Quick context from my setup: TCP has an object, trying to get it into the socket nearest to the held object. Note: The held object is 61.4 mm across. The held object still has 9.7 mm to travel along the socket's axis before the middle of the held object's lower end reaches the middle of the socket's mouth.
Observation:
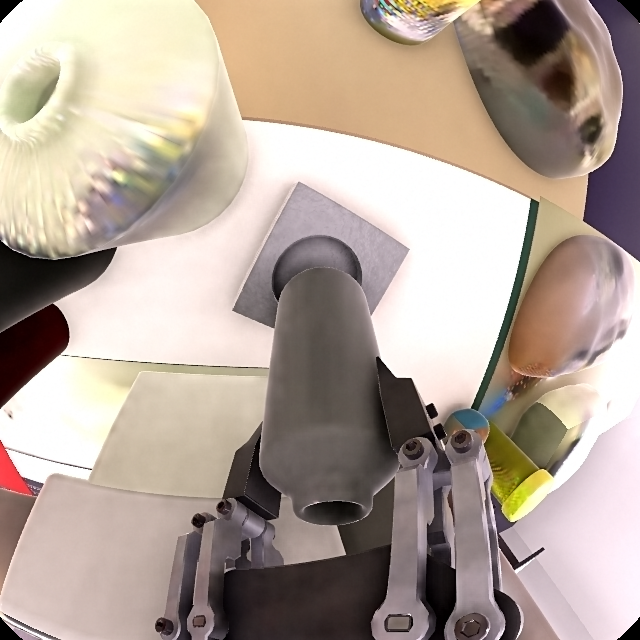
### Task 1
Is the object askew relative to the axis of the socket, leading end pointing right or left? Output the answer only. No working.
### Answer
right
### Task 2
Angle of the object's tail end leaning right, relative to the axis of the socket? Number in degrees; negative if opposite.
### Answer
-11
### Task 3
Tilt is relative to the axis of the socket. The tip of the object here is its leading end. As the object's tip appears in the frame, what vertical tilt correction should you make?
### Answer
Tip tilted down
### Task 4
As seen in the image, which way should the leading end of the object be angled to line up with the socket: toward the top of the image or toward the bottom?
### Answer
bottom
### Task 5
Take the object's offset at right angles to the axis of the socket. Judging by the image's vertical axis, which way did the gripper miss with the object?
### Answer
Down
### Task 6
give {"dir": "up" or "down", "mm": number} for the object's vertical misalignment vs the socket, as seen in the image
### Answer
{"dir": "down", "mm": 16}
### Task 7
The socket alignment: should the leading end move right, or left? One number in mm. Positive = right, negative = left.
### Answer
-1
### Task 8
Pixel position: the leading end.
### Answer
(322, 307)
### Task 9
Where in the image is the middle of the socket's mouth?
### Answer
(318, 281)
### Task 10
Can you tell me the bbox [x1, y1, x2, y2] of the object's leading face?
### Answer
[279, 266, 365, 342]
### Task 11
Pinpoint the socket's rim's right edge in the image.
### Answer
(362, 279)
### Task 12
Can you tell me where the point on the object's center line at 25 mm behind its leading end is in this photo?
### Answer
(323, 325)
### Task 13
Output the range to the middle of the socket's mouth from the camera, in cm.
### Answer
21.6 cm
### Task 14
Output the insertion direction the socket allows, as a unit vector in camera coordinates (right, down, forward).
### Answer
[-0.22, -0.37, 0.91]
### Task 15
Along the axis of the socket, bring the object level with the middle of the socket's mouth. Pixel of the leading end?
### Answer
(319, 302)
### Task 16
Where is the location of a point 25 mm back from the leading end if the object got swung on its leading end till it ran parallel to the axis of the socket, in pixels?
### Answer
(331, 320)
